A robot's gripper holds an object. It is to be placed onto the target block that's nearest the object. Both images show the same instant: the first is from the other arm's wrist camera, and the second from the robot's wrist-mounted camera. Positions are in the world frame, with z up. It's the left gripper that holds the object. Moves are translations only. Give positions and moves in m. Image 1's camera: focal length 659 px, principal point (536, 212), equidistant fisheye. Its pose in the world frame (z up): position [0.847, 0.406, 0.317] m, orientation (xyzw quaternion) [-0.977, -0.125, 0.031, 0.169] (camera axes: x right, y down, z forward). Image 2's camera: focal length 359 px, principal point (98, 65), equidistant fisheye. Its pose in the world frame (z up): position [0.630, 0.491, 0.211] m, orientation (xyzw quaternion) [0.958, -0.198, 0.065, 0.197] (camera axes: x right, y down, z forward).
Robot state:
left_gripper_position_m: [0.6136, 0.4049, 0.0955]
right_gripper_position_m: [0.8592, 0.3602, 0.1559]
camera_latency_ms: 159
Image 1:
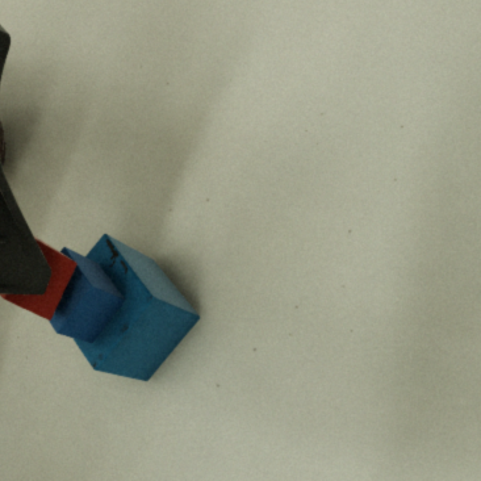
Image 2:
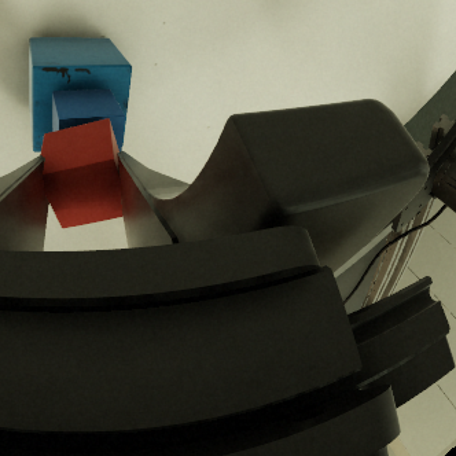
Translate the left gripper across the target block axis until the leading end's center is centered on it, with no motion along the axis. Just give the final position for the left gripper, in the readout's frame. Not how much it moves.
[0.6168, 0.4037, 0.0955]
